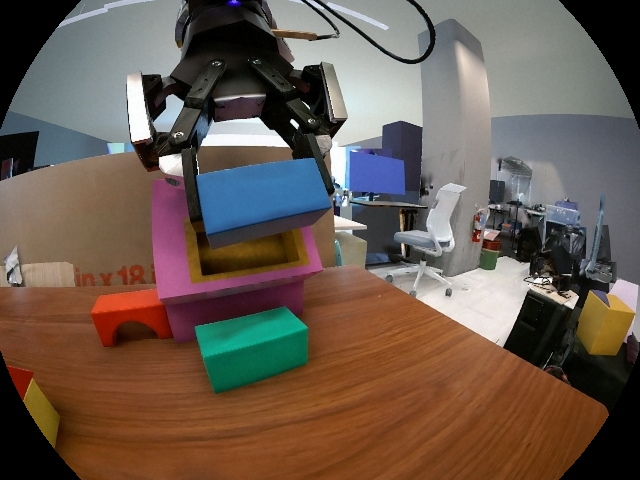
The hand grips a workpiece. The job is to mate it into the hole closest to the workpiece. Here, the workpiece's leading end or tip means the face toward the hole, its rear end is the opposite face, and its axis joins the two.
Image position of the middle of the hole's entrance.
[248, 242]
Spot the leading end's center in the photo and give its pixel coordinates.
[257, 212]
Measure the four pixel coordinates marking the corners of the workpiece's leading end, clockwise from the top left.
[201, 200], [298, 182], [313, 225], [211, 250]
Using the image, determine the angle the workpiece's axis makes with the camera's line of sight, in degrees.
22
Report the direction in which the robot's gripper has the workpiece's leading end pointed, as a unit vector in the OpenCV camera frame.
[-0.37, 0.25, 0.90]
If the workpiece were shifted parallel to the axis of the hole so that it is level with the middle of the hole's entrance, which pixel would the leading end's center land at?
[248, 227]
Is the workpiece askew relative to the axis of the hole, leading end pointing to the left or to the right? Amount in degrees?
8 degrees right
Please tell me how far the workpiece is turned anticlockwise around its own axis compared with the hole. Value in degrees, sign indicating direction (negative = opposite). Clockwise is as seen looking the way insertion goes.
5
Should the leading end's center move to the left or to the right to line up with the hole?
right
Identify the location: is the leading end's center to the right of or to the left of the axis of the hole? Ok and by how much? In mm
1.4 mm left
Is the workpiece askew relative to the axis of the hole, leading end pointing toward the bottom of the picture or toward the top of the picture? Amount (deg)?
8 degrees up
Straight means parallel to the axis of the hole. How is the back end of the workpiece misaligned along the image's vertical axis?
Tilted down
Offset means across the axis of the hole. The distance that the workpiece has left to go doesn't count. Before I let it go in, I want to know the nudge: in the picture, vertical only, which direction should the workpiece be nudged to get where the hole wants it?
Down
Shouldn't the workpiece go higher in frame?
No
